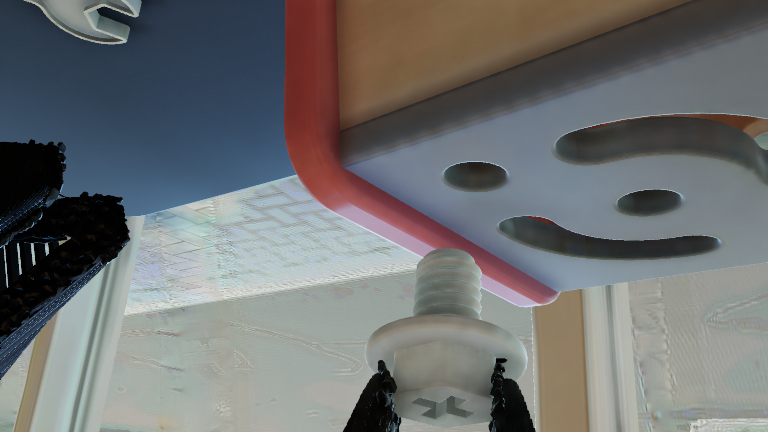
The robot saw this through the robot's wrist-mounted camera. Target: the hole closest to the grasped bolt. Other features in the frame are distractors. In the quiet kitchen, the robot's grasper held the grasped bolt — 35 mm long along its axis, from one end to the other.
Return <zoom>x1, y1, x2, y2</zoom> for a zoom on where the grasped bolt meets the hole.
<zoom>250, 12, 670, 432</zoom>
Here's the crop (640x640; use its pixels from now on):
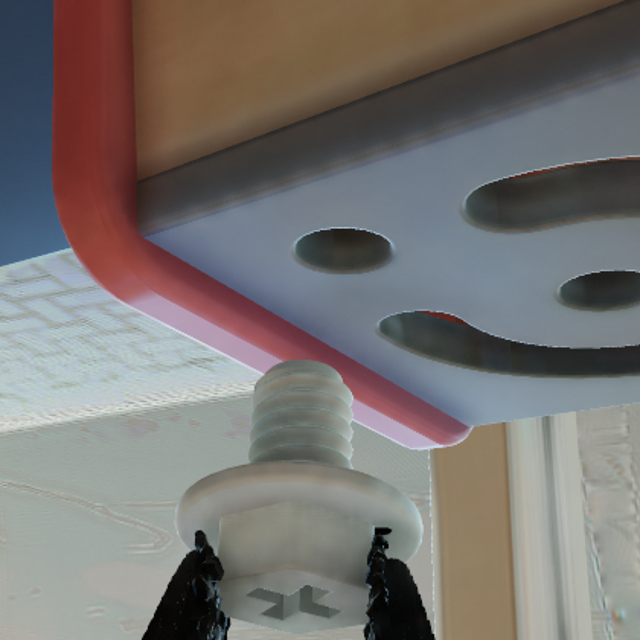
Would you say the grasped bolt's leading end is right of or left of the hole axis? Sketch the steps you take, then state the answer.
Leading end at [300, 383], hole at [343, 251]
Gap along the axis ≈ 23.6 mm
Pushed straight in, it lands at [303, 244]
Its miss has a component of 39.2 px left
Scale that way ≈ 6.19 px/mm
Offset = 39.2 / 6.19 = 6.3 mm
=> left
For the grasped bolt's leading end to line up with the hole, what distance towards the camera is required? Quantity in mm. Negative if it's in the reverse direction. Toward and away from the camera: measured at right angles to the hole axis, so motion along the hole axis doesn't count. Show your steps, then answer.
Leading end at [300, 383], hole at [343, 251]
Gap along the axis ≈ 23.6 mm
Pushed straight in, it lands at [303, 244]
Its miss has a component of 6.1 px closer to the camera
Scale that way ≈ 2.7 px/mm
Offset = 6.1 / 2.7 = 2.3 mm
=> -2.3
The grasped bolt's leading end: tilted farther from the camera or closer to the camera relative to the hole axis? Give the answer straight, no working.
farther
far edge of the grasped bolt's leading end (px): [300, 406]
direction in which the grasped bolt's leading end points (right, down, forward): [0.09, -0.79, 0.60]
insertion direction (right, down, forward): [0.06, -0.92, 0.38]
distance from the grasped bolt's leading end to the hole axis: 6.7 mm
